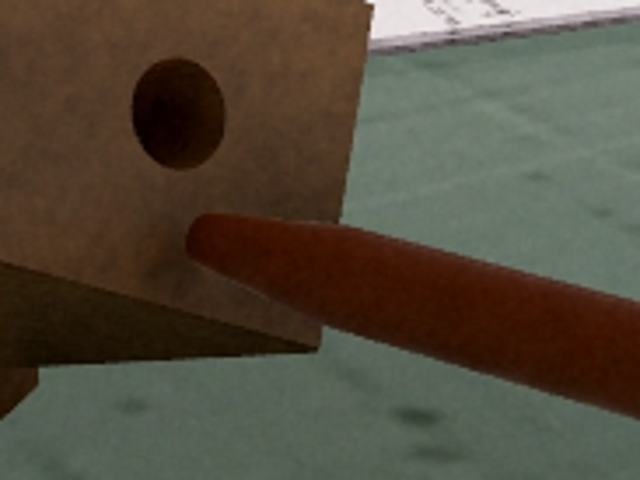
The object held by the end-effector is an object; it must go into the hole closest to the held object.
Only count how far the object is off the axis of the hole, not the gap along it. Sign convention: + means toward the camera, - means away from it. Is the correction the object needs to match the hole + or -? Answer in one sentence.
The correction is -.
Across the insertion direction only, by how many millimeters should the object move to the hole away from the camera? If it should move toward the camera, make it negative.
+1 mm
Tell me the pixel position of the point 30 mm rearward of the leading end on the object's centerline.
(561, 336)
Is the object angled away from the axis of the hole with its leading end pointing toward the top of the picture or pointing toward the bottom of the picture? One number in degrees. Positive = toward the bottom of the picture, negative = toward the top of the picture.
-15
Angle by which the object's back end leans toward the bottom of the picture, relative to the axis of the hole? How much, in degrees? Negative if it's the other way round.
15
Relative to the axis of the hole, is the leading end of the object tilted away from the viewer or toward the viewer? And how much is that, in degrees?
Toward, 6°
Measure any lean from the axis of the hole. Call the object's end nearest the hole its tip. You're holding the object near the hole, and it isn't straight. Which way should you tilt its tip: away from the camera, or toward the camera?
away
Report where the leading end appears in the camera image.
(205, 238)
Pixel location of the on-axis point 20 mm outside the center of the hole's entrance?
(375, 82)
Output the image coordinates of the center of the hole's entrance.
(179, 113)
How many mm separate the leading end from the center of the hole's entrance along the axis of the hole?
2 mm
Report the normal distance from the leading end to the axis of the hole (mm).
9 mm
